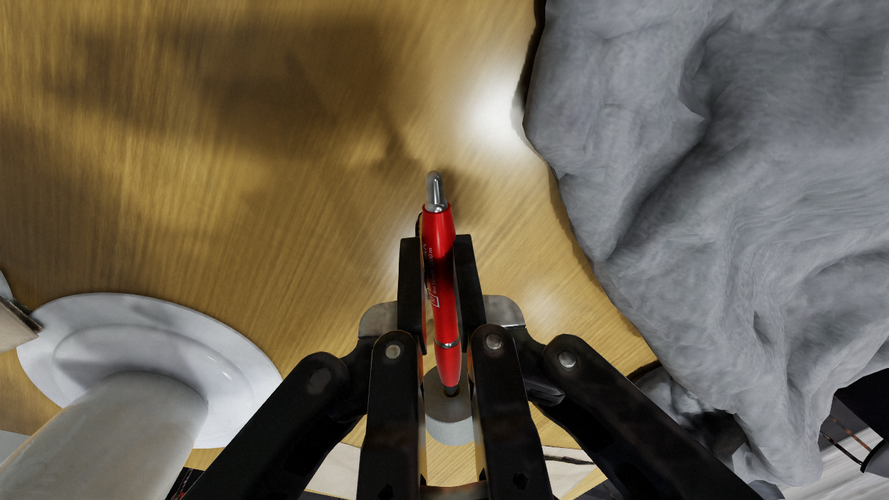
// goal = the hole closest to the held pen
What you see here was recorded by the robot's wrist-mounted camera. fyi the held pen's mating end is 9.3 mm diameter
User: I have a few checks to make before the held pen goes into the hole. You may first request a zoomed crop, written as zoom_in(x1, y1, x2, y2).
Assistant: zoom_in(400, 350, 500, 450)
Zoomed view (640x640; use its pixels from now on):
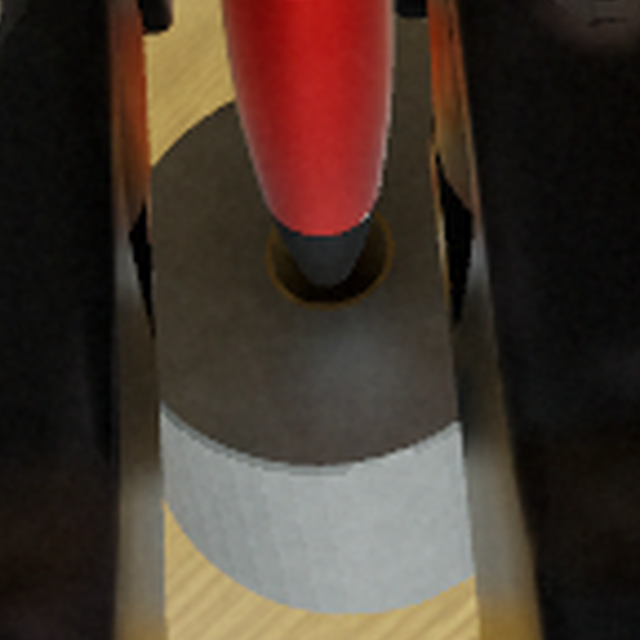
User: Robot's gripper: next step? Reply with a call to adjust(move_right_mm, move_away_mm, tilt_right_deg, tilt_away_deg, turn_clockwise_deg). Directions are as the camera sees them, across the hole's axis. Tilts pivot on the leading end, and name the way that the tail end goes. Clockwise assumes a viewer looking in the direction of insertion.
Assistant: adjust(0.4, 4.7, -3, 8, 0)
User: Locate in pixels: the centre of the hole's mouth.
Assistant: (329, 250)
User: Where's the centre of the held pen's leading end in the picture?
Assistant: (327, 265)
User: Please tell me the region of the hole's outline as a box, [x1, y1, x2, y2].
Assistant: [272, 200, 387, 304]
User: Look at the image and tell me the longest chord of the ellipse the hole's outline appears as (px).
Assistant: 116 px
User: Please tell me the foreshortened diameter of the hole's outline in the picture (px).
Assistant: 102 px
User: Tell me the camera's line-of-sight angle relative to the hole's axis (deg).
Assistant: 35.5°
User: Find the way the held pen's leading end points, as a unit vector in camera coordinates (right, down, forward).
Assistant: [0.05, 0.78, 0.62]
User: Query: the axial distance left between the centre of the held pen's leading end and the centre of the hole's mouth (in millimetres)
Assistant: 4.6 mm
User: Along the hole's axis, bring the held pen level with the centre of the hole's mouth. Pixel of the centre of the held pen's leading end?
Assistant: (333, 296)
